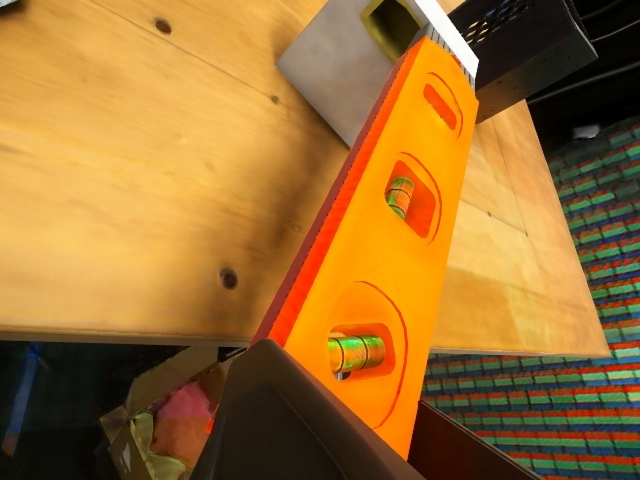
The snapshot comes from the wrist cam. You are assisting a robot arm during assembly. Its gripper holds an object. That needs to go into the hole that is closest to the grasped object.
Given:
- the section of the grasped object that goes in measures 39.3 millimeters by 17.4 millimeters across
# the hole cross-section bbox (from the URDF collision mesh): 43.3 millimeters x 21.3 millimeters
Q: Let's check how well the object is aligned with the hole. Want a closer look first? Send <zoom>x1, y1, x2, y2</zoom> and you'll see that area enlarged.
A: <zoom>260, 0, 570, 310</zoom>
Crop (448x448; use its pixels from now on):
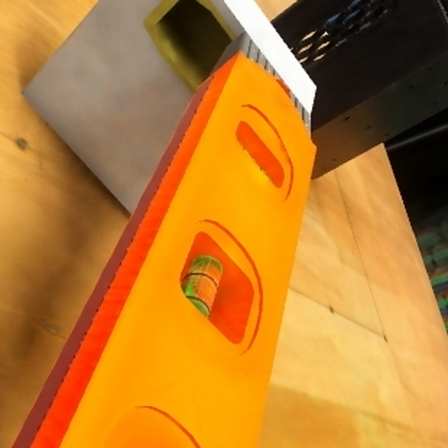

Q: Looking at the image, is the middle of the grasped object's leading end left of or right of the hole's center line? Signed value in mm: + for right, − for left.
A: 24.5

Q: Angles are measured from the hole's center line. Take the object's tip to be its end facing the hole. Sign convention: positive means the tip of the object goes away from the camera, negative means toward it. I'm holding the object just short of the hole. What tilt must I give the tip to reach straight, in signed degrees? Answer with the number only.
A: 4

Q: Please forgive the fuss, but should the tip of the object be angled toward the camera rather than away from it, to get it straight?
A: No
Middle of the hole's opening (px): (207, 57)
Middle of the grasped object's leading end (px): (269, 80)
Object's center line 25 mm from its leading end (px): (258, 112)
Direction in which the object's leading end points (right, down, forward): [0.35, -0.71, 0.61]
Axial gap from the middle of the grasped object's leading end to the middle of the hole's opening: 6.0 mm
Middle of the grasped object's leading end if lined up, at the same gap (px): (203, 63)
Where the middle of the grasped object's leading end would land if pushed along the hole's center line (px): (271, 75)
